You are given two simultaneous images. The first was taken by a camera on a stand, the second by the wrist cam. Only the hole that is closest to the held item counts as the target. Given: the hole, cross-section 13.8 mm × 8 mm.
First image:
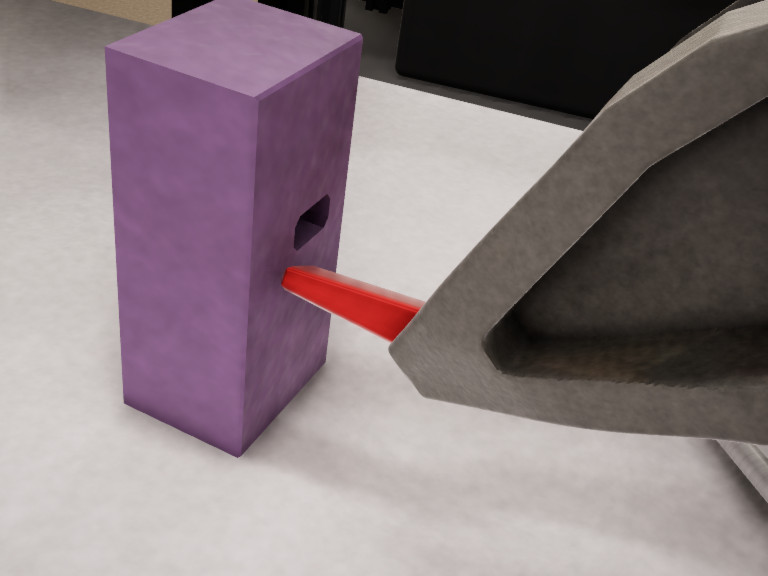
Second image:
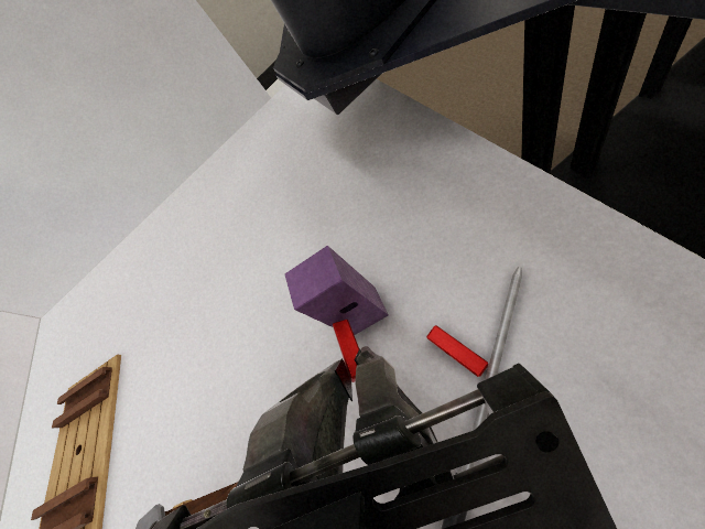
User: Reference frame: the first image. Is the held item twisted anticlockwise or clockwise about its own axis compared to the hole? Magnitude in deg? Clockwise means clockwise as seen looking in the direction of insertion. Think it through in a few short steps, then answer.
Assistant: Across its leading end, its midline runs from (289, 286) to (297, 263)
Matched to the hole, that would run from (292, 284) to (294, 264)
So it's rolled about 29° clockwise
So: Clockwise, 29°
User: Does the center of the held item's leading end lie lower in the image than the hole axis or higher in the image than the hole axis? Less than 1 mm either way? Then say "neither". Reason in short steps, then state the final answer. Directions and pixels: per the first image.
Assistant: Leading end at (293, 274), hole at (312, 222)
Gap along the axis ≈ 3.1 mm
Pushed straight in, it lands at (279, 269)
Its miss has a component of 55.8 px toward the bottom of the picture
Scale that way ≈ 5.19 px/mm
Offset = 55.8 / 5.19 = 10.8 mm
So: Lower
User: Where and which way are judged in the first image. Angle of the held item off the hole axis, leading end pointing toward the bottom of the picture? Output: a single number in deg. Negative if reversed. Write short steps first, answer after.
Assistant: Leading end at (293, 274)
20 mm back along its center line: (386, 313)
If it were straight, that would be at (387, 312)
The difference has a component of 1.2 px toward the bottom of the picture
At about 5.49 px/mm, that's 1.2 / 5.49 = 0.2 mm
Its rear end leans asin(0.2 / 20) = 1° that way, so its leading end points toward the top of the picture
So: -1
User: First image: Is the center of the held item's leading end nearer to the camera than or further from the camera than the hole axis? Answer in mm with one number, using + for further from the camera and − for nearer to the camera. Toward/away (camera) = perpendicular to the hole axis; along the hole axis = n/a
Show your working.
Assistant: The first image: leading end at (293, 274), hole at (312, 222)
The second image: leading end at (339, 321), hole at (349, 307)
Let g be the gap along the axis, d the offset away from the first image's camera, and s the offset downward in the first image
s ≈ 10.8 mm
In the first image it looks 0.1 mm out along the axis: 0.92 g + 0.39 d - 0.01 s = 0.1
In the second image it looks -9.8 mm across the axis (right is positive): 0.95 d - 0.31 s = -9.8
Solving: g = 3.1 mm, d = -6.8 mm
So: -6.8
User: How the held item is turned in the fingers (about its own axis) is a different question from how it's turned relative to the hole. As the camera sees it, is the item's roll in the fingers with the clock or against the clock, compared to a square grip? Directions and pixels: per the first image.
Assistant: with the clock
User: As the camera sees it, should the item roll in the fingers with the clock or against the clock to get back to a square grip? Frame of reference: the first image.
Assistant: against the clock
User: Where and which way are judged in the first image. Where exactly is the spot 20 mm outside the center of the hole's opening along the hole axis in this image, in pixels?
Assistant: (403, 256)
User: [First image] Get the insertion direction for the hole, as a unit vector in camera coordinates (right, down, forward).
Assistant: [-0.89, -0.35, 0.29]
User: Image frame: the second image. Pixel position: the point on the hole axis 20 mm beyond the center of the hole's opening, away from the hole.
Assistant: (359, 332)
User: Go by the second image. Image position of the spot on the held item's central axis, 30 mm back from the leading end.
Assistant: (353, 360)
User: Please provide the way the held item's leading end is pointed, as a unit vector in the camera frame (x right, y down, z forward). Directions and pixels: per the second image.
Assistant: [-0.33, -0.76, 0.56]
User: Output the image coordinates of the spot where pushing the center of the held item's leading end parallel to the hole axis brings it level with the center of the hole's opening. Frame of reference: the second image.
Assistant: (338, 317)
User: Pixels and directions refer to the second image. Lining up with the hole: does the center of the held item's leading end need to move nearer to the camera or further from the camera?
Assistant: Nearer
